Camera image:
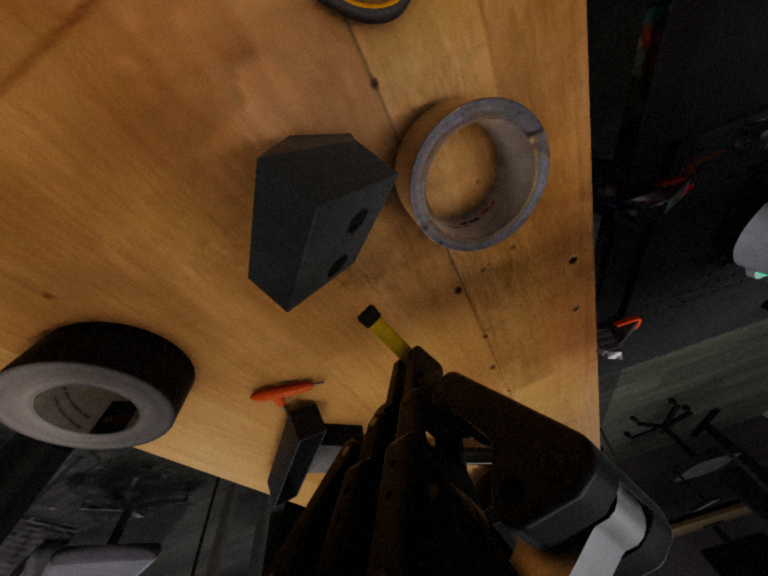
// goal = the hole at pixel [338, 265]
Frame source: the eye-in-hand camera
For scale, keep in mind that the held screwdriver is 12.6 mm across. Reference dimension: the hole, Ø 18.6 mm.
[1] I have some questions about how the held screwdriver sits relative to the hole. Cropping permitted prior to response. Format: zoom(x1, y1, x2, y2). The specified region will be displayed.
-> zoom(270, 200, 490, 420)
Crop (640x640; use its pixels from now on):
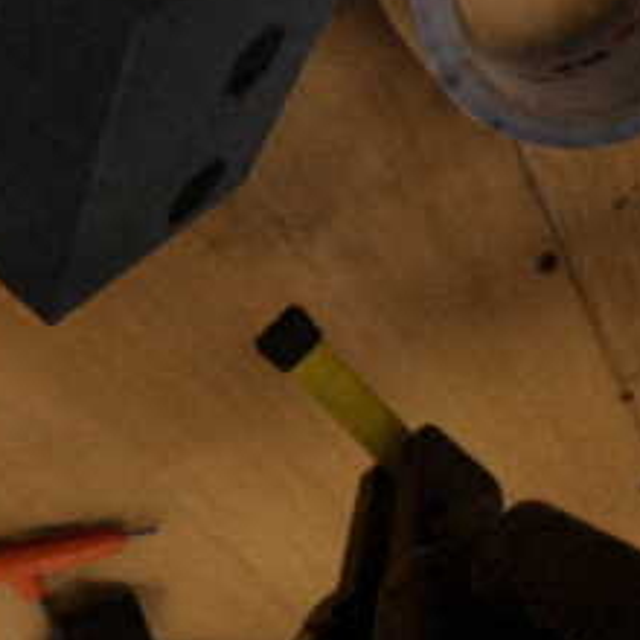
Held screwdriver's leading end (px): x=273, y=322
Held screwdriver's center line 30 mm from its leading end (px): x=377, y=429
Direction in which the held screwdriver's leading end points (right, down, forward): [-0.70, -0.72, -0.04]
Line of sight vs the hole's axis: 74°
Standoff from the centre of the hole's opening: 32.4 mm
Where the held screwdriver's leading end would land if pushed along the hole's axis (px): x=152, y=219

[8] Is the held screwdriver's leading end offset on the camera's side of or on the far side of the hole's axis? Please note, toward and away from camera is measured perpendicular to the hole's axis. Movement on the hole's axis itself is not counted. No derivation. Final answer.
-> Camera's side

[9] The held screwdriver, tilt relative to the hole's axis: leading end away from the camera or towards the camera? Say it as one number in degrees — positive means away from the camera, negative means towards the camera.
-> -8

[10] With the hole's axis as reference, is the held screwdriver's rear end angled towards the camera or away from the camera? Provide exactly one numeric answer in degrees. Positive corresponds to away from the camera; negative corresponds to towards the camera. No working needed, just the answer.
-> 8

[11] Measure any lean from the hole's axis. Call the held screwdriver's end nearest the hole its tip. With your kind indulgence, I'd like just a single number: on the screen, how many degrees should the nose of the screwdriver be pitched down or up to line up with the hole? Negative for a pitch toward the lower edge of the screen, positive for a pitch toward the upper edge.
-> -5°

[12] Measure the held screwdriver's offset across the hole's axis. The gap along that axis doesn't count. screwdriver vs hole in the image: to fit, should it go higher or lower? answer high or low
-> high

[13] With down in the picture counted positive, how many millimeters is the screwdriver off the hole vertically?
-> 10.7 mm
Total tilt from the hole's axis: 9°
